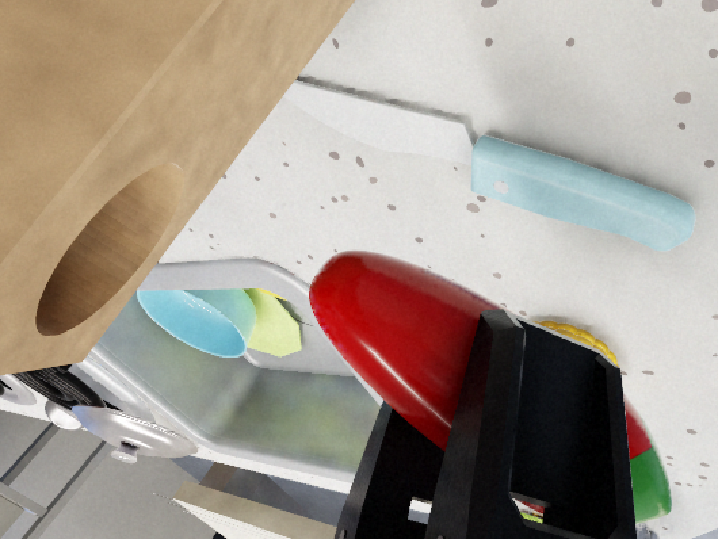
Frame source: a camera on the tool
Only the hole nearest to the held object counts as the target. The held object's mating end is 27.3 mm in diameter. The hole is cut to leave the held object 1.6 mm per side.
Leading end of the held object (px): [319, 269]
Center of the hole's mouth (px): [117, 249]
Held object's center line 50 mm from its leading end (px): [532, 417]
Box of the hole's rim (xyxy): [35, 163, 184, 335]
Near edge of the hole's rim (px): [77, 235]
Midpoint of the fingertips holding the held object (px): [498, 353]
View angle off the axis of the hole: 73 degrees
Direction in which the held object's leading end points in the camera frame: [-0.78, -0.57, -0.27]
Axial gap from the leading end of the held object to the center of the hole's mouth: 25.2 mm
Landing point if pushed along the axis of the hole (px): [191, 184]
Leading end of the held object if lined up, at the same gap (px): [265, 342]
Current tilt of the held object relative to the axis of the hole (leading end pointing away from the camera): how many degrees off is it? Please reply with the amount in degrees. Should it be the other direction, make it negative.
-7
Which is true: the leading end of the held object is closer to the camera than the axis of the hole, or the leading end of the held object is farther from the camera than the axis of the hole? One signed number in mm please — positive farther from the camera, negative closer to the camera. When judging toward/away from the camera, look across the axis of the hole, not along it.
+10.4
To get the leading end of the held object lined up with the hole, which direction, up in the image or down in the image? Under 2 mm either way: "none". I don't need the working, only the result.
Down
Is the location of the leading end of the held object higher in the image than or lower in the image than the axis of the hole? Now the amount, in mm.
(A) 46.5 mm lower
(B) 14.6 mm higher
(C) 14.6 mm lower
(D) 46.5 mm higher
B
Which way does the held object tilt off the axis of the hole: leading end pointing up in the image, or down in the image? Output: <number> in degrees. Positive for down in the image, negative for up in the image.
-1
